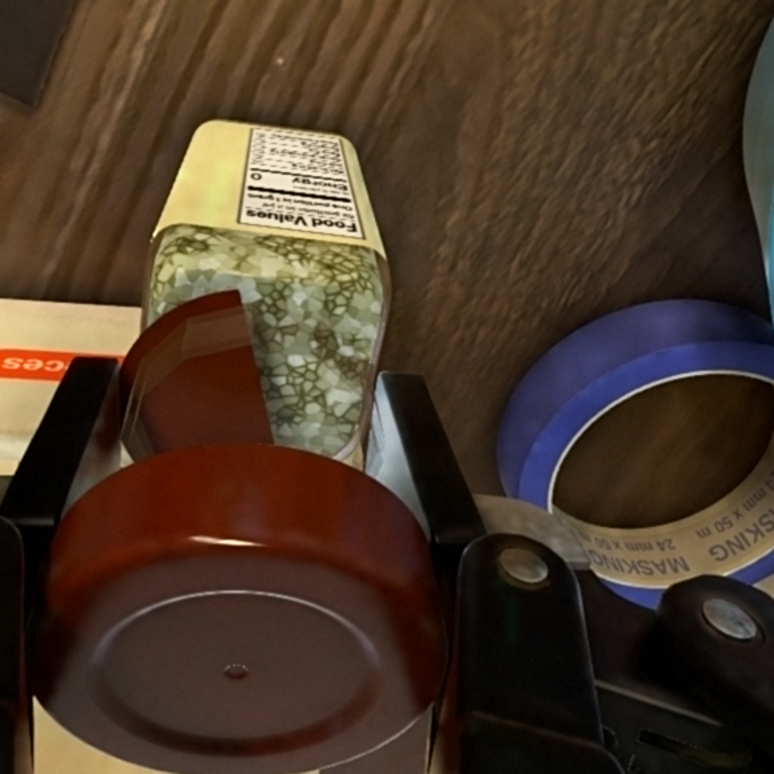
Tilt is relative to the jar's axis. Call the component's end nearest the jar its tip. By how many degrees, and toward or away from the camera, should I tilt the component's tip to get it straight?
7 degrees, away from the camera.
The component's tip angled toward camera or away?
toward
